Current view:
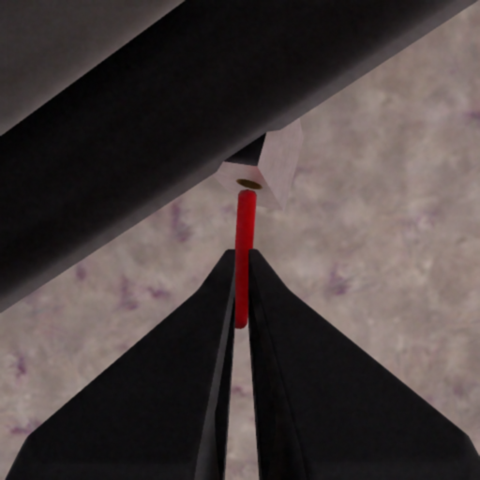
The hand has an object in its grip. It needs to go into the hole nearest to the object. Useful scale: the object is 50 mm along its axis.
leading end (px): [247, 189]
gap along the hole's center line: 3 mm
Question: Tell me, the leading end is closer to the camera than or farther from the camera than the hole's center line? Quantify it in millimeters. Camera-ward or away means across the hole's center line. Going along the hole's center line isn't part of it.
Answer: 3 mm closer
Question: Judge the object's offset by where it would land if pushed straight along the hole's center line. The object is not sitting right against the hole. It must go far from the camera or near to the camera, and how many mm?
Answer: Far from the camera, by 3 mm.
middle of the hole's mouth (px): [249, 184]
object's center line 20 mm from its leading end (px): [244, 247]
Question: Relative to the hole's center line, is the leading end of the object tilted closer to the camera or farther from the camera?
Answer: closer
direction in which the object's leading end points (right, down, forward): [0.06, -0.99, -0.15]
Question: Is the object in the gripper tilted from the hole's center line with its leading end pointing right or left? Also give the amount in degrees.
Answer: 12 degrees left
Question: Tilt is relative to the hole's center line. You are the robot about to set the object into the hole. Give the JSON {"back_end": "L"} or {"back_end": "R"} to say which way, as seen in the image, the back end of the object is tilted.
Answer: {"back_end": "R"}
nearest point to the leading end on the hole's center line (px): [247, 191]
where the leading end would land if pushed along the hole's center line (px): [249, 182]
